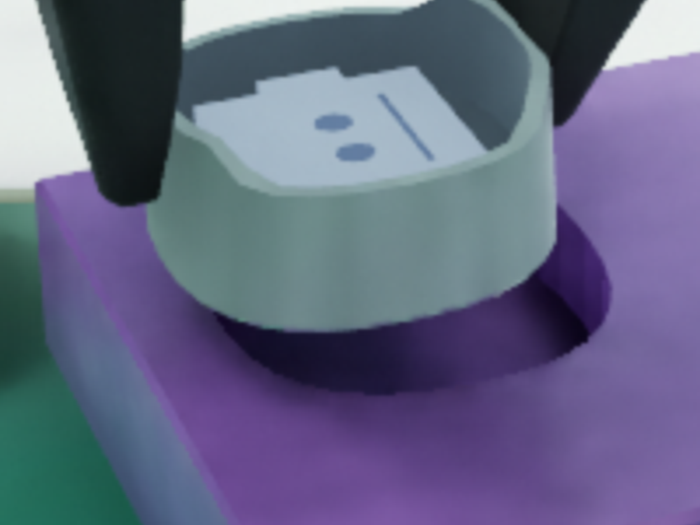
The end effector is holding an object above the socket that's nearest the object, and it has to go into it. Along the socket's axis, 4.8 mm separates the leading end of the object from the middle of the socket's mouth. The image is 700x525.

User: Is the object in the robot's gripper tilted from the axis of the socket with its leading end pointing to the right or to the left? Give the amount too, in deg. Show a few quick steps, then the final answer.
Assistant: Leading end at (350, 226)
10 mm back along its center line: (341, 87)
If it were straight, that would be at (347, 90)
The difference has a component of 6.1 px to the left
At about 15.72 px/mm, that's 6.1 / 15.72 = 0.4 mm
Its top leans asin(0.4 / 10) = 2° that way, so its leading end points to the right
Answer: 2 degrees right

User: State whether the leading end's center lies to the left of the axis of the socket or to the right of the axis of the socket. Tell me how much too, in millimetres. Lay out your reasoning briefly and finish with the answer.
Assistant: Leading end at (350, 226), socket at (401, 268)
Gap along the axis ≈ 4.8 mm
Pushed straight in, it lands at (352, 290)
Its miss has a component of 49.8 px to the left
Scale that way ≈ 15.14 px/mm
Offset = 49.8 / 15.14 = 3.3 mm
Answer: 3.3 mm left

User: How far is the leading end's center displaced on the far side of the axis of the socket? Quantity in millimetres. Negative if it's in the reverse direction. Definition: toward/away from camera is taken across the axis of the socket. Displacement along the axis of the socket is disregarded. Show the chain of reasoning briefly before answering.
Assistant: Leading end at (350, 226), socket at (401, 268)
Gap along the axis ≈ 4.8 mm
Pushed straight in, it lands at (352, 290)
Its miss has a component of 19.5 px nearer to the camera
Scale that way ≈ 7.75 px/mm
Offset = 19.5 / 7.75 = 2.5 mm
Answer: -2.5
